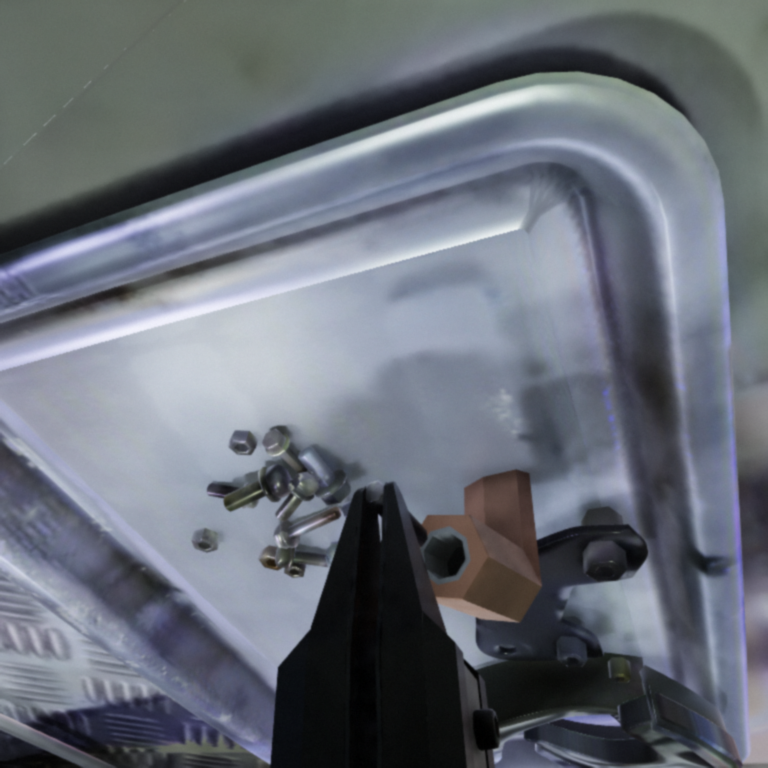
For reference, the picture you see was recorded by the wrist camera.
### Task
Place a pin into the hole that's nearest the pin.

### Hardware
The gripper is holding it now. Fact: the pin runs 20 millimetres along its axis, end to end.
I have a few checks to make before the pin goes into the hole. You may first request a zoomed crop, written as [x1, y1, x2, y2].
[350, 480, 500, 630]
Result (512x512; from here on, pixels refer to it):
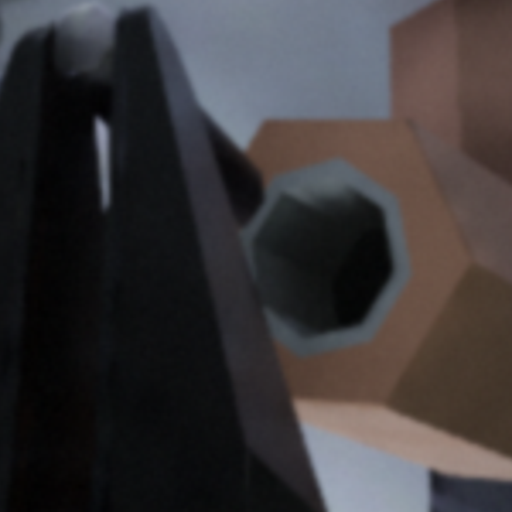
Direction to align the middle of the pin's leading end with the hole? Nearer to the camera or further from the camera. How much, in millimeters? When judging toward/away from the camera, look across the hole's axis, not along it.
4.5 mm nearer
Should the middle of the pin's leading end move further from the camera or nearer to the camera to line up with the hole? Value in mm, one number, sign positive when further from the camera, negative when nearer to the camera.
-4.5
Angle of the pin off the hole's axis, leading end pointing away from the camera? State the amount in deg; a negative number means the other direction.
-5
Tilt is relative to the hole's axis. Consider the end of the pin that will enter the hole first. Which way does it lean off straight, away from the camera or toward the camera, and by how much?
Toward the camera, 5°
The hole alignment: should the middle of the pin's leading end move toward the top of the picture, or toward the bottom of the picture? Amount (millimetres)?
0.7 mm down
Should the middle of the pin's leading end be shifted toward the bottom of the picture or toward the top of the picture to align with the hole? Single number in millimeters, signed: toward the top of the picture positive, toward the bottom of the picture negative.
-0.7
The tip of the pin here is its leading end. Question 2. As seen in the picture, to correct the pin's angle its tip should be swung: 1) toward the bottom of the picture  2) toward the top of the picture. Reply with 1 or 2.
2
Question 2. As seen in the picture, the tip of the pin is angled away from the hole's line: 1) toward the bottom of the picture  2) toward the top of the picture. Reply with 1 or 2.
1
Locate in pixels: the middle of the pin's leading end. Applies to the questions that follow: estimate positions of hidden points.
(231, 197)
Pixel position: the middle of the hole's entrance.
(321, 256)
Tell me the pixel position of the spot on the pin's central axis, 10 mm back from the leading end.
(158, 121)
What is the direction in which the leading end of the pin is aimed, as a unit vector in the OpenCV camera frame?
[0.45, 0.60, 0.66]
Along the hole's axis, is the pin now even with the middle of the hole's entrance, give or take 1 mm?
No
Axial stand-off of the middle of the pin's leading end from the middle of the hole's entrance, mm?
4.9 mm
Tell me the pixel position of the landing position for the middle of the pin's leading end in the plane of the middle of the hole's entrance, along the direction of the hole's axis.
(267, 216)
